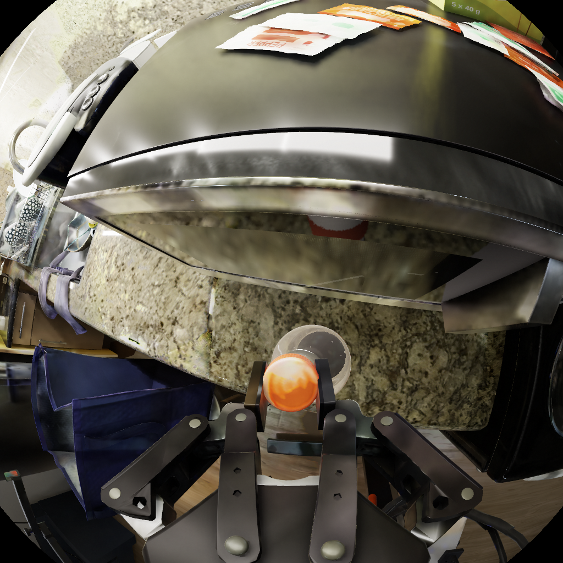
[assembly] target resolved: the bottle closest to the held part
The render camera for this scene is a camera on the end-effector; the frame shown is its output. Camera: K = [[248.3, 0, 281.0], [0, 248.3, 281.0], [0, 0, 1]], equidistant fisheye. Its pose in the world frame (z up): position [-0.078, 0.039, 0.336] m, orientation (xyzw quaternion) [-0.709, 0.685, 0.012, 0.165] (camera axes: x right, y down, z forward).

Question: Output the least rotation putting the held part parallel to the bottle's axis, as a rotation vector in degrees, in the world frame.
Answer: [-11, 1, 0]
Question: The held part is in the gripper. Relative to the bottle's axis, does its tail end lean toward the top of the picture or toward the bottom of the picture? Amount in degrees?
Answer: down, 1.7 degrees
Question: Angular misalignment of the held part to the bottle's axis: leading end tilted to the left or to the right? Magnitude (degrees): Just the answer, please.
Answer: left, 11.3 degrees
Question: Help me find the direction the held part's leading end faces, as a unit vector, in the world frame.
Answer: [0.02, 0.20, -0.98]
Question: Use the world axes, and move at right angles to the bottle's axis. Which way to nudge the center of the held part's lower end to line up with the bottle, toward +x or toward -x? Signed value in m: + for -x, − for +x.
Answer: 0.0008
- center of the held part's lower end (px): x=291, y=379
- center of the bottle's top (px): x=299, y=373
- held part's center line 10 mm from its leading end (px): x=291, y=382
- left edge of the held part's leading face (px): x=264, y=378
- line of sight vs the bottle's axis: 12.9 degrees
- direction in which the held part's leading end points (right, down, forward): [0.05, 0.20, 0.98]
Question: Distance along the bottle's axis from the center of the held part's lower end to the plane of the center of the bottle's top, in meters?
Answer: Hard to tell when looking along the axis: probably 0.0180 to 0.0360 m. A look from the side would help.
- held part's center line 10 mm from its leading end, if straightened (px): x=287, y=382
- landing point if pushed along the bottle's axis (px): x=299, y=372
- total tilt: 11.4 degrees
